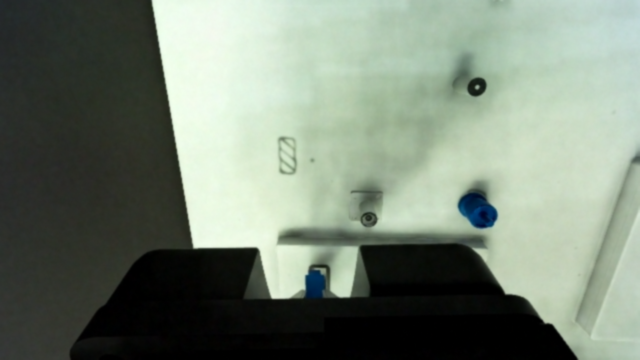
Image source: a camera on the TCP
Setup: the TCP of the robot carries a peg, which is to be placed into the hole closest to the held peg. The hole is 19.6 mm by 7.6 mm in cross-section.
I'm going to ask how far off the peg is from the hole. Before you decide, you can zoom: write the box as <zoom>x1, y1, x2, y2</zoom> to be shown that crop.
<zoom>270, 220, 370, 320</zoom>
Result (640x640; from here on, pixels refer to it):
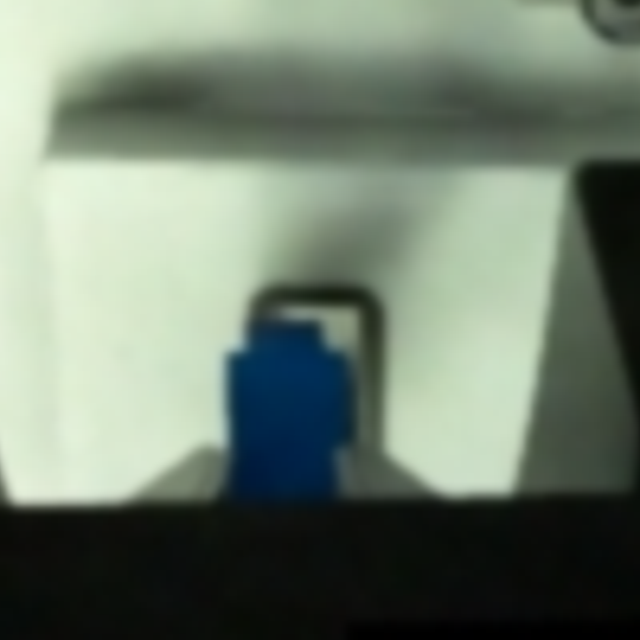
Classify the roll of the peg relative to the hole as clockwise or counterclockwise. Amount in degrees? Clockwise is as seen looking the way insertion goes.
0°
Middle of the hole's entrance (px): [316, 399]
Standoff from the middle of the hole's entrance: 6.4 mm
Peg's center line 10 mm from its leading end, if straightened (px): [277, 501]
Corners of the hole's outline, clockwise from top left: [273, 307], [358, 309], [358, 488], [276, 486]
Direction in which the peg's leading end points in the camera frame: [-0.03, -0.12, 0.99]
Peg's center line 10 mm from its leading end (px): [287, 475]
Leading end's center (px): [285, 420]
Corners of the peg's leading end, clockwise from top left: [244, 320], [322, 318], [324, 519], [247, 521]
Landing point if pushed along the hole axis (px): [289, 373]
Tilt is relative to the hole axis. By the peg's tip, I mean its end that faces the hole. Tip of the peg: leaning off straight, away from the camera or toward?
Away
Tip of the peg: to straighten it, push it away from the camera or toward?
Toward
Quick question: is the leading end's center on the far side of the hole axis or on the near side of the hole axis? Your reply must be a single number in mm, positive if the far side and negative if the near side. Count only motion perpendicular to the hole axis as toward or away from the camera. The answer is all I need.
-2.6
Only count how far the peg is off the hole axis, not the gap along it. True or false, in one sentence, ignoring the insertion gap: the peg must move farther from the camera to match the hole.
True, it must move farther from the camera.
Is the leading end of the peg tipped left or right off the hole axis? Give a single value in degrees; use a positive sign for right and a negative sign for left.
-3
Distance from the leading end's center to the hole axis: 3.7 mm
